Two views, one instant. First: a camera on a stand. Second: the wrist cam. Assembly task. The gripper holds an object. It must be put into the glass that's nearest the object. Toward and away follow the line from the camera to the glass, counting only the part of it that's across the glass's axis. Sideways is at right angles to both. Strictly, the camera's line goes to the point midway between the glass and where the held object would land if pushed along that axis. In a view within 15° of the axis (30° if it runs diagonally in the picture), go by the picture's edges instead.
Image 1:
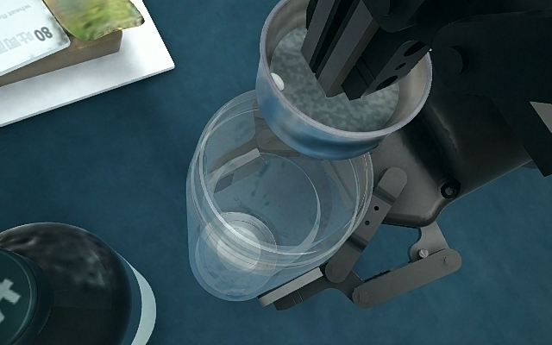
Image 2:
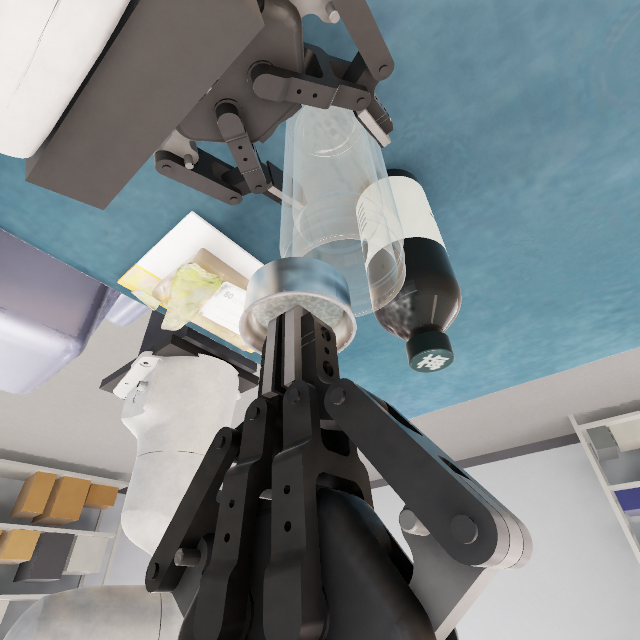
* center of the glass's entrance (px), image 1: (287, 165)
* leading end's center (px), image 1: (327, 93)
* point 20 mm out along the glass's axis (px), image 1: (301, 142)
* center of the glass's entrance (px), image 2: (344, 282)
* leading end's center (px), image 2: (298, 294)
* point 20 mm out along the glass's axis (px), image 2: (348, 312)
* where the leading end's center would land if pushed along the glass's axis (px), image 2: (298, 274)
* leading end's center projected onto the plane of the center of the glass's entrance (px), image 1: (316, 111)
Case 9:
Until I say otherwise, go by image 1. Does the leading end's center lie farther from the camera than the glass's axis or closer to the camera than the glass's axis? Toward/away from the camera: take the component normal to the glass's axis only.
farther
